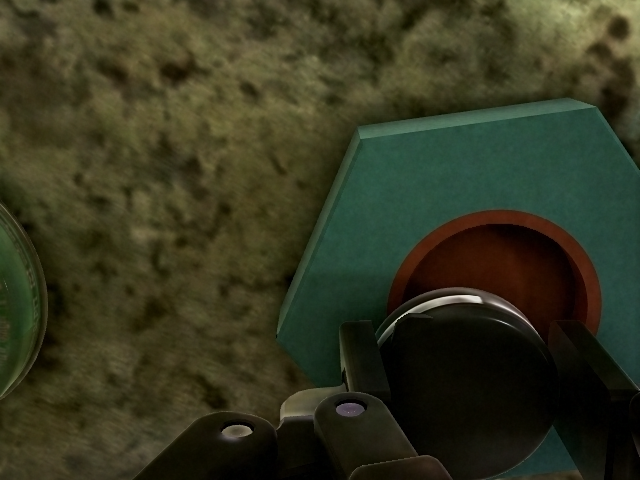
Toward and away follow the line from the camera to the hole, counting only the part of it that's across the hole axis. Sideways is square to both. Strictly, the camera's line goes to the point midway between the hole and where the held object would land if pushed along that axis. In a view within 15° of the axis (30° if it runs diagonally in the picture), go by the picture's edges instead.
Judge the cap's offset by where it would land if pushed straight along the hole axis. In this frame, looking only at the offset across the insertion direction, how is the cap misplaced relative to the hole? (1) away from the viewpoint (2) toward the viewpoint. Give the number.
1

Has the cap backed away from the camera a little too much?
Yes

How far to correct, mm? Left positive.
-14 mm

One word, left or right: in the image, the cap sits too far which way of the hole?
left

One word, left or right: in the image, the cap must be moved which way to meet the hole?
right
